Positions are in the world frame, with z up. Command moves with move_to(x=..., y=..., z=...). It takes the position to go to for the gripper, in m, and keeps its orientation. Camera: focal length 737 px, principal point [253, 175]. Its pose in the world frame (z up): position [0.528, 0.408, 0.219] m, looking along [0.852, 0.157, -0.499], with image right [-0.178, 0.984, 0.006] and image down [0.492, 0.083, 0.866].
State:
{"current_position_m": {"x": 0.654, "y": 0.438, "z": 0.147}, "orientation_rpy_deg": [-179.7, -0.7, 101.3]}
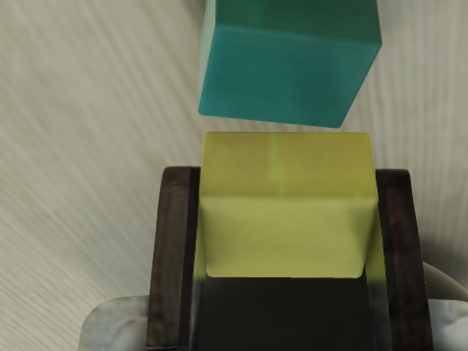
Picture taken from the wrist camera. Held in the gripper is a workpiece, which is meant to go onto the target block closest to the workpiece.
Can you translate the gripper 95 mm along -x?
move_to(x=0.559, y=0.438, z=0.147)
